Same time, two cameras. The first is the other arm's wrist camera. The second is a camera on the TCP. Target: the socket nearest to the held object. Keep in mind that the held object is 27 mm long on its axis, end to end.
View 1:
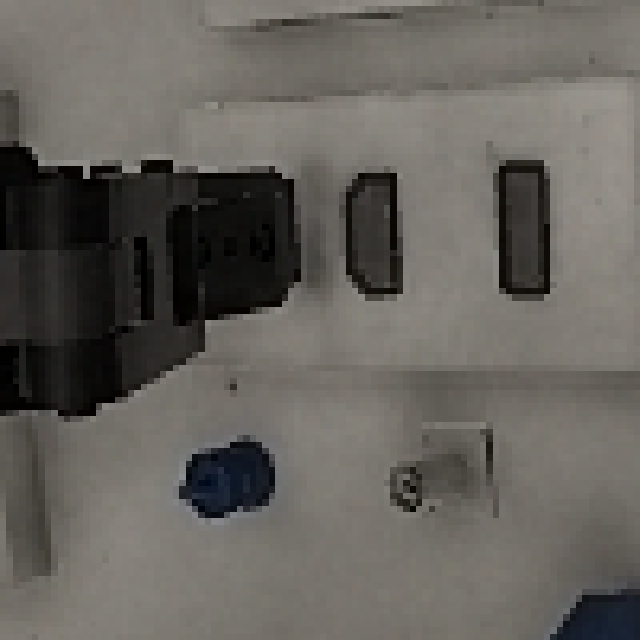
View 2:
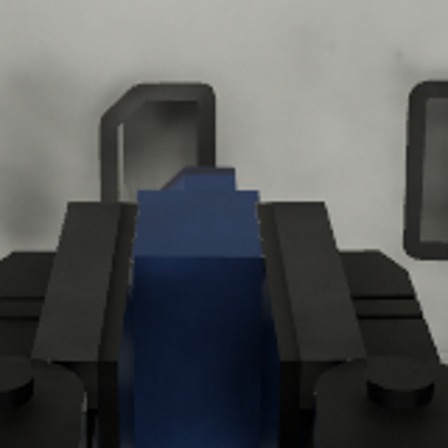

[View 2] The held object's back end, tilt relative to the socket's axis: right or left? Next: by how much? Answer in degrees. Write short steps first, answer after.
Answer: Leading end at (196, 244)
20 mm back along its center line: (197, 330)
If it were straight, that would be at (195, 325)
The difference has a component of 1.7 px right
At about 10.69 px/mm, that's 1.7 / 10.69 = 0.2 mm
Its back end leans asin(0.2 / 20) = 1° that way, so its leading end points left
Answer: Right, 1°
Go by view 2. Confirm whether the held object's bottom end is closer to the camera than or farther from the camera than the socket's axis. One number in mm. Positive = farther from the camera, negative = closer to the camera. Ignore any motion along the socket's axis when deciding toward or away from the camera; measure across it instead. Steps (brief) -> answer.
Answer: View 2: leading end at (196, 244), socket at (158, 171)
View 1: leading end at (282, 230), socket at (371, 234)
Let g be the gap along the axis, d the offset away from view 2's camera, and s the offset to the right in view 2
s ≈ 4.8 mm
In view 2 it looks 7.3 mm out along the axis: 0.34 g + 0.94 d - 0.03 s = 7.3
In view 1 it looks 16.2 mm out along the axis: 0.65 g + 0.09 d - 0.76 s = 16.2
Solving: g = 31.0 mm, d = -3.3 mm
Answer: -3.3
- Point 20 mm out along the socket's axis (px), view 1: (303, 243)
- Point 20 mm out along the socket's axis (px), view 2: (153, 231)
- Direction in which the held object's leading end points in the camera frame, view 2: [-0.02, -0.32, 0.95]
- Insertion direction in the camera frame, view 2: [-0.02, -0.30, 0.95]
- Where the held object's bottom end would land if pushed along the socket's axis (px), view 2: (198, 149)
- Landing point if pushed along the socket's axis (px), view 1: (390, 217)
